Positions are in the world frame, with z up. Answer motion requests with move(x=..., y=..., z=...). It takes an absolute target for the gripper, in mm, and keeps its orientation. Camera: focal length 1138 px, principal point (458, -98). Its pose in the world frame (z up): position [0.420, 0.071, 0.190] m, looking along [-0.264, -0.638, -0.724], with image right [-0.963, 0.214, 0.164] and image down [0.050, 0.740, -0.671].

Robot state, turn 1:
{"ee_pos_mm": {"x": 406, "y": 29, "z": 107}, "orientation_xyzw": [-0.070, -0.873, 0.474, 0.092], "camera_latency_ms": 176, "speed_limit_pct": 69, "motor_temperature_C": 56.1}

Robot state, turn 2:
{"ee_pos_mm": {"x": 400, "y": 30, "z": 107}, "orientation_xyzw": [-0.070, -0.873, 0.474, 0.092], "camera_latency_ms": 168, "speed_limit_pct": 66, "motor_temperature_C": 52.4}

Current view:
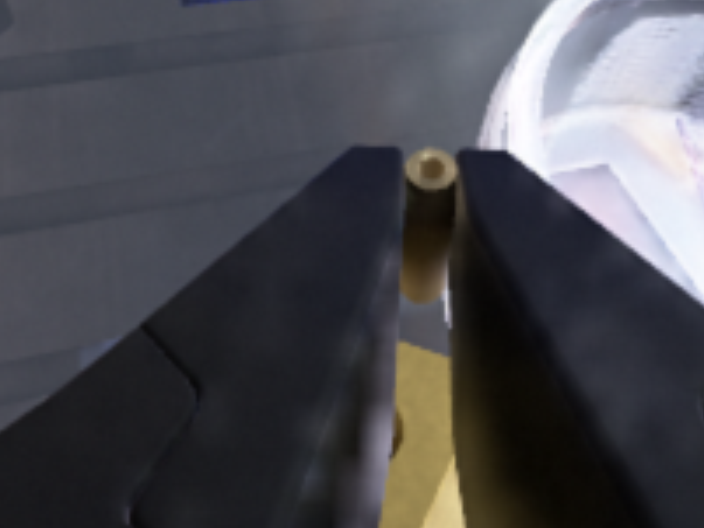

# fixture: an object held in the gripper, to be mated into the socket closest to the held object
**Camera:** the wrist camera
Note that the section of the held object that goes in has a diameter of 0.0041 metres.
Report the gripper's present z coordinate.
107
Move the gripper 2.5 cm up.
move(x=400, y=30, z=132)
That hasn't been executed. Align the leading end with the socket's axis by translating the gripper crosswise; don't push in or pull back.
move(x=405, y=29, z=107)
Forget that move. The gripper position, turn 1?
{"x": 406, "y": 29, "z": 107}
